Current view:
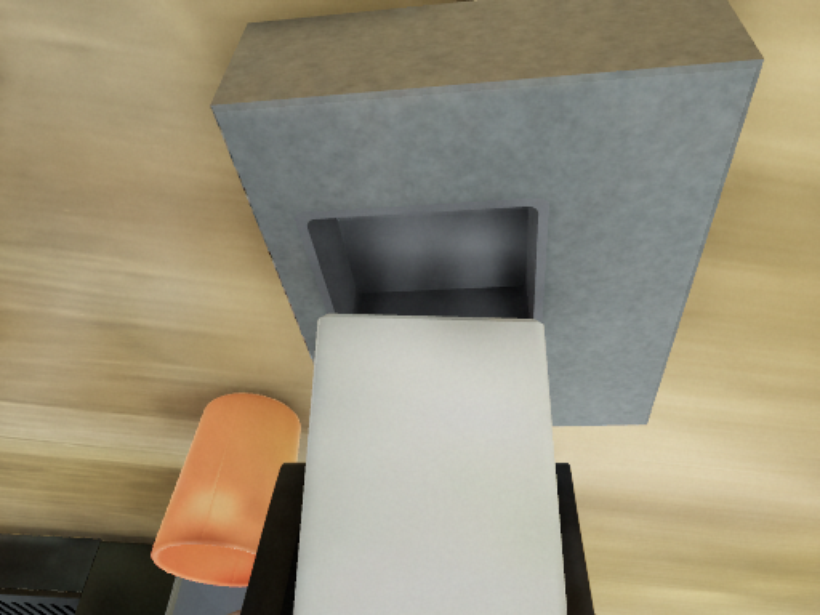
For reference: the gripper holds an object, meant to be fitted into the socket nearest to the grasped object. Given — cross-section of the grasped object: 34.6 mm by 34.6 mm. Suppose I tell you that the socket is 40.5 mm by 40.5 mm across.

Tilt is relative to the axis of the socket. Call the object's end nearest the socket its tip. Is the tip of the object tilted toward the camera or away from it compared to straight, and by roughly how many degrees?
Toward the camera, 16°
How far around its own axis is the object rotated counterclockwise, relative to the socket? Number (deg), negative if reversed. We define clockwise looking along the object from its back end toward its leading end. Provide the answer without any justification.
-9
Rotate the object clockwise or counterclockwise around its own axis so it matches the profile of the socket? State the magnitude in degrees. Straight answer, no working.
9° counterclockwise
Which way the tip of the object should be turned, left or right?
It should be turned to the right.
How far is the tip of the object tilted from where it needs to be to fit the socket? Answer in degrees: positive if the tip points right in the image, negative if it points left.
-2°
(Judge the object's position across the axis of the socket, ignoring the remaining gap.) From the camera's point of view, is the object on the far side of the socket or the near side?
The near side
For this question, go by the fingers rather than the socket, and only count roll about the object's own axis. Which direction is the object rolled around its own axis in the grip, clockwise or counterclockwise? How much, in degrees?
8° clockwise
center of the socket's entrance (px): (430, 291)
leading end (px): (425, 353)
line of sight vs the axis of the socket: 48°
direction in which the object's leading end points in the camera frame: [0.01, -0.91, 0.42]
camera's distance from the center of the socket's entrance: 12.4 cm
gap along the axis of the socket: 16.8 mm
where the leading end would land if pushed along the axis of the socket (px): (428, 283)
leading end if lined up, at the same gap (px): (427, 361)
